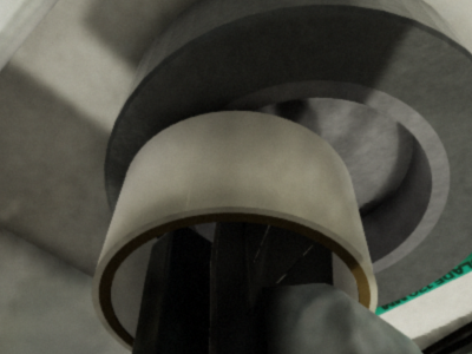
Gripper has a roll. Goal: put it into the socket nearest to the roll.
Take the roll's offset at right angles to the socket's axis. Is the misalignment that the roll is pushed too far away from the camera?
No

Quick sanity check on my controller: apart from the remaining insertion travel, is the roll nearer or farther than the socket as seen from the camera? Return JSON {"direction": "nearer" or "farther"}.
{"direction": "nearer"}

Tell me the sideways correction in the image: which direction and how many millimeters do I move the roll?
Right, 14 mm

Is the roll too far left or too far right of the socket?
left

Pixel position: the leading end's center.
[238, 206]

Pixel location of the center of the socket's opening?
[308, 202]

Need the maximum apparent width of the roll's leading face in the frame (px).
230

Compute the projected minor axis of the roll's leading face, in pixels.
167

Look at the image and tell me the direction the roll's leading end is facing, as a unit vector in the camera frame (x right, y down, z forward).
[0.00, -0.60, 0.80]

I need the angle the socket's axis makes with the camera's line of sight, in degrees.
43

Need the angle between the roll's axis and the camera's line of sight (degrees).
44

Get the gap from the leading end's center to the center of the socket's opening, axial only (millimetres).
2

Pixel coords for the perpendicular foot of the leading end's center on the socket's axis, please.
[309, 209]
